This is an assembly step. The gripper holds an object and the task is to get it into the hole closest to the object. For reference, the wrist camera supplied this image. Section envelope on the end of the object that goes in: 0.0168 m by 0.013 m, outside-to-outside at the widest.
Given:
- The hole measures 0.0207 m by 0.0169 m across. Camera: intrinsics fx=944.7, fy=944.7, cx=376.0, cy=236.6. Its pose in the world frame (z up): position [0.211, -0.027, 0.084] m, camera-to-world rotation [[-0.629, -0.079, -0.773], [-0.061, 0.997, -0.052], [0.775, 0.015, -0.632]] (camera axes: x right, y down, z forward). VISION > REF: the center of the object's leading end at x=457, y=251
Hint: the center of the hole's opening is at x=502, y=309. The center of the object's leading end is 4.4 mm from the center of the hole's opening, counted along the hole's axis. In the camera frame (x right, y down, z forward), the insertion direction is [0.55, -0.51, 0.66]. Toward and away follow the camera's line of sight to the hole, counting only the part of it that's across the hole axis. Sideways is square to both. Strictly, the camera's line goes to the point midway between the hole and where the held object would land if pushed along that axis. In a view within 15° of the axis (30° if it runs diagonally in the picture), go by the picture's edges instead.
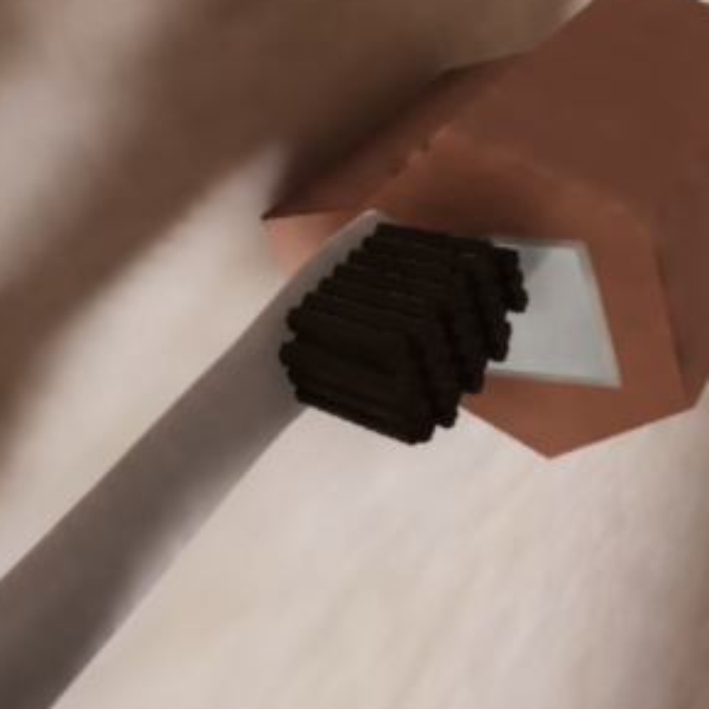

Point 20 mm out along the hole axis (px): x=401, y=432
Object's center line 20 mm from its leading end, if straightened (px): x=340, y=375
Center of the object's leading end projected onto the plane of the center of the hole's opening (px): x=479, y=229
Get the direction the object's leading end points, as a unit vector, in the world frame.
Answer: [-0.77, -0.64, 0.08]
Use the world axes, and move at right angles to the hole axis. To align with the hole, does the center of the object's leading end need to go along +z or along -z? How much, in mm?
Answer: 0 mm
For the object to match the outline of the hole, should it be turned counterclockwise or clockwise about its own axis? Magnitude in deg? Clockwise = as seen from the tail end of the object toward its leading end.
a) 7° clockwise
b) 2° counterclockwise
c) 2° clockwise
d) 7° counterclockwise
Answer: d
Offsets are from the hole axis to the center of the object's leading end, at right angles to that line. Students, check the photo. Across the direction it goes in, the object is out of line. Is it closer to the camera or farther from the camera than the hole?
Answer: Closer
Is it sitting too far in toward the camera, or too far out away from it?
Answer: Too far in toward the camera
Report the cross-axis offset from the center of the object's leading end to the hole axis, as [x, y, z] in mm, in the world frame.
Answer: [-5.7, 8.0, -0.2]
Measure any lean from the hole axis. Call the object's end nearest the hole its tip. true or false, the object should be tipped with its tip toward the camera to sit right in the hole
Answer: false
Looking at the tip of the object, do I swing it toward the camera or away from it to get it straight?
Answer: Away
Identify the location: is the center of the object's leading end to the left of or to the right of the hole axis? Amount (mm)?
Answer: Left, 7 mm
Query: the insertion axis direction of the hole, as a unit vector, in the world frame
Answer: [-0.82, -0.58, 0.00]
